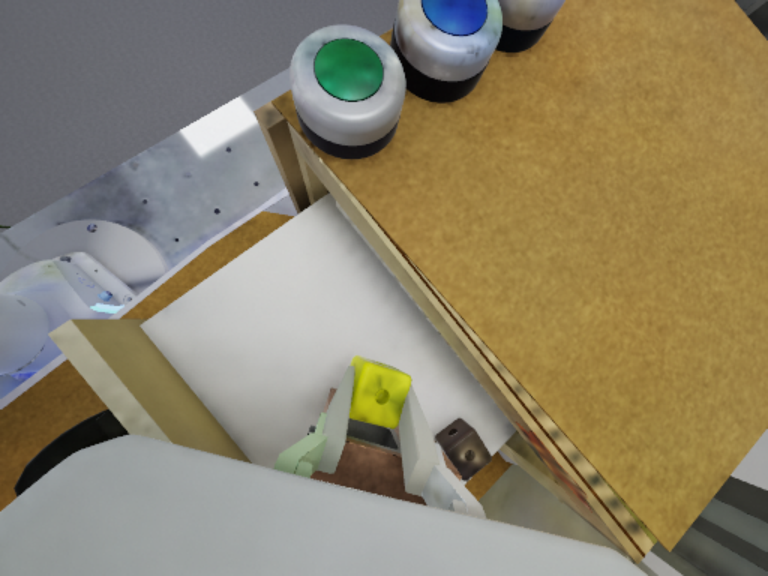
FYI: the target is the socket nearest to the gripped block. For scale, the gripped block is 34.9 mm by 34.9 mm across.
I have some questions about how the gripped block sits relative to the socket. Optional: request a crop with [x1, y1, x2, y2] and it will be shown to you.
[280, 330, 430, 480]
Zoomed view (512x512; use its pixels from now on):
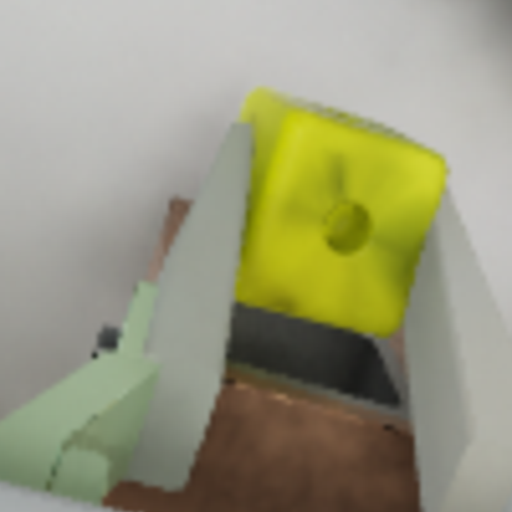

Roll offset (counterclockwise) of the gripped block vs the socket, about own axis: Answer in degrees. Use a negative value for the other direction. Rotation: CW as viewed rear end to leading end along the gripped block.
12

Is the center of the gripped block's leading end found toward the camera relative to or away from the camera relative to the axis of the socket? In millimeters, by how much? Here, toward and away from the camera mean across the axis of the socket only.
Unclear from this view: somewhere between 8.0 mm toward and 5.0 mm away. I'd look again from closer, or from another side.

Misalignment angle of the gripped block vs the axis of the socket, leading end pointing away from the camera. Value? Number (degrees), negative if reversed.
-1

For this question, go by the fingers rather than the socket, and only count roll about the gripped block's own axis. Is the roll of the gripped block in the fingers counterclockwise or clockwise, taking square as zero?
counterclockwise

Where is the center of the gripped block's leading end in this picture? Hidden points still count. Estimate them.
(290, 292)

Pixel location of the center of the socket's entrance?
(300, 345)

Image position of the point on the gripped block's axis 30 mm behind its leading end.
(340, 141)

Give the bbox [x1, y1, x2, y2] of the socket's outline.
[211, 289, 406, 411]

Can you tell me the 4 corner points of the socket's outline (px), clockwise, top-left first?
(211, 289), (372, 337), (406, 411), (212, 355)

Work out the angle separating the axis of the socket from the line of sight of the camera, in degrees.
73°

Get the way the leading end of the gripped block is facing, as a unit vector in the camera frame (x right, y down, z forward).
[-0.32, 0.93, -0.18]

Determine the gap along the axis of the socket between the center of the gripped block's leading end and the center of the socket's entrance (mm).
9.7 mm

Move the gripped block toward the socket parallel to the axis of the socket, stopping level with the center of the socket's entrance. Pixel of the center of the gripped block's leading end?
(274, 343)
